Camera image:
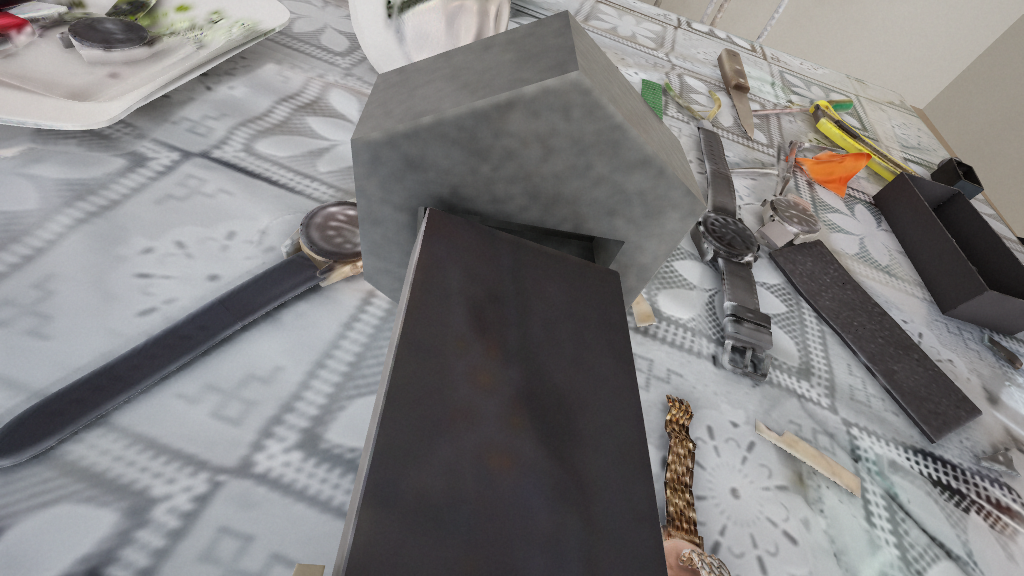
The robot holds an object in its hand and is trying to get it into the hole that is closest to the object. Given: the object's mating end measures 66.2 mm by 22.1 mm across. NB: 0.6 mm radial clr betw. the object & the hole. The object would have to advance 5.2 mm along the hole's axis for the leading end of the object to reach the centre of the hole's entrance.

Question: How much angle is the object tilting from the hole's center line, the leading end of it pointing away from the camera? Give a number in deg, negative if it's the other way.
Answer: 0

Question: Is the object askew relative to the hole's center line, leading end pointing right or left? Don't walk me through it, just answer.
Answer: Right

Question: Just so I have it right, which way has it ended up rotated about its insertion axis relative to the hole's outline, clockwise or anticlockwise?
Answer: Clockwise

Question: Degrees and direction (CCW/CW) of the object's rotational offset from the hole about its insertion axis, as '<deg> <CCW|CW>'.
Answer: 11 CW

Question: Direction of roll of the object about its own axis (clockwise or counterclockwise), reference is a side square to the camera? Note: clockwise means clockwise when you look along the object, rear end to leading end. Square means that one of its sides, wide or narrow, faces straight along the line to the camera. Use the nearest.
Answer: Clockwise

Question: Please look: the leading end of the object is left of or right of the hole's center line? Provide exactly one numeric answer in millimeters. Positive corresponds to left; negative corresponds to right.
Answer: 0

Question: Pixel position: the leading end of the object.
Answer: x=517, y=260

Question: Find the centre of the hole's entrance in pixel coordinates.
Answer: x=517, y=249

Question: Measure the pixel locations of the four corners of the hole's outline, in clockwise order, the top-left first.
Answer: x=418, y=205, x=625, y=241, x=598, y=283, x=415, y=256

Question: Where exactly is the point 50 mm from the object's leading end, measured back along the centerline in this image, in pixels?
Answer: x=508, y=408

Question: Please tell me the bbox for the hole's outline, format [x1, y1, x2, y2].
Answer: [415, 205, 625, 283]

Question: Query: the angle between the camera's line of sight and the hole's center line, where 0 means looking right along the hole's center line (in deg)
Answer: 47 degrees

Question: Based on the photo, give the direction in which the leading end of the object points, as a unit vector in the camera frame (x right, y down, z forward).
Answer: [0.05, -0.80, 0.60]

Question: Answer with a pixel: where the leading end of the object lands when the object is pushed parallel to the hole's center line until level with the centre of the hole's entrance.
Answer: x=517, y=249

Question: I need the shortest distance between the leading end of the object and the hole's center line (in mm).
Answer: 0 mm
